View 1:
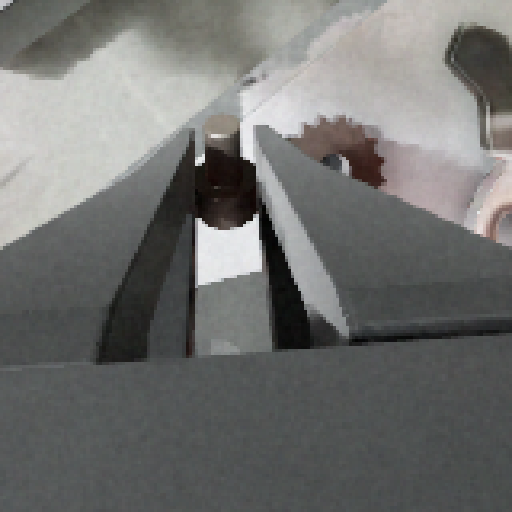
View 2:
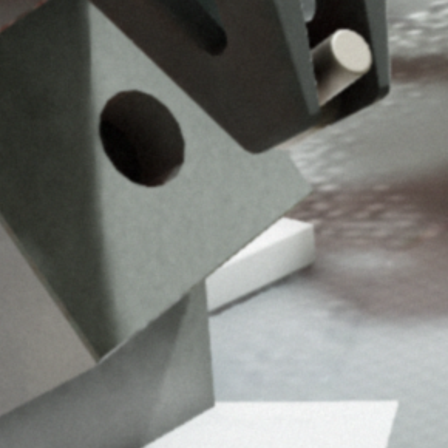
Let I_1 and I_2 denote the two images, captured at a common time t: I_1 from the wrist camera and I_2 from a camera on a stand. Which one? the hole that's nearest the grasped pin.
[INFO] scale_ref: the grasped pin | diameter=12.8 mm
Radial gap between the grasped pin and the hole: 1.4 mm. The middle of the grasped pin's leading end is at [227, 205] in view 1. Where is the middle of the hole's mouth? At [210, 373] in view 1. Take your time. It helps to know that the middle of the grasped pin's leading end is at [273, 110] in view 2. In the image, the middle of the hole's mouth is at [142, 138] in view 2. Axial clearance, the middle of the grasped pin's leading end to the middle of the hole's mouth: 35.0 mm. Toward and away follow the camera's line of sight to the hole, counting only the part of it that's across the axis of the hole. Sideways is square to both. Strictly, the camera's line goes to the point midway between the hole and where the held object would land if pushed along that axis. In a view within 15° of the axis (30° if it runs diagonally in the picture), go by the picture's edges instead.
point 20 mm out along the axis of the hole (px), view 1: [203, 296]
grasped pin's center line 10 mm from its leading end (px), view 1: [224, 165]
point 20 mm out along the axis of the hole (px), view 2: [218, 92]
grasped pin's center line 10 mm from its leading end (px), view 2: [312, 80]
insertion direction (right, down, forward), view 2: [-0.63, 0.33, 0.70]
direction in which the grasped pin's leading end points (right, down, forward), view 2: [-0.59, 0.40, 0.70]
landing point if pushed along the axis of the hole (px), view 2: [136, 190]
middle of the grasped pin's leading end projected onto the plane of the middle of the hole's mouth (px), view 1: [236, 340]
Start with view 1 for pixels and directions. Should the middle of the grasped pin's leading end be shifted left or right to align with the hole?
left
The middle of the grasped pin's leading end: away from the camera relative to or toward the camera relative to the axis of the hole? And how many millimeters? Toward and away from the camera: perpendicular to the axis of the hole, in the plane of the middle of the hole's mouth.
7 mm away
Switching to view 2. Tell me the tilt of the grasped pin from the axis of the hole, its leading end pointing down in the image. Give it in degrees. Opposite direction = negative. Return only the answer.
5
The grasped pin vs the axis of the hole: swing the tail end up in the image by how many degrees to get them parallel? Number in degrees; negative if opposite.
-5
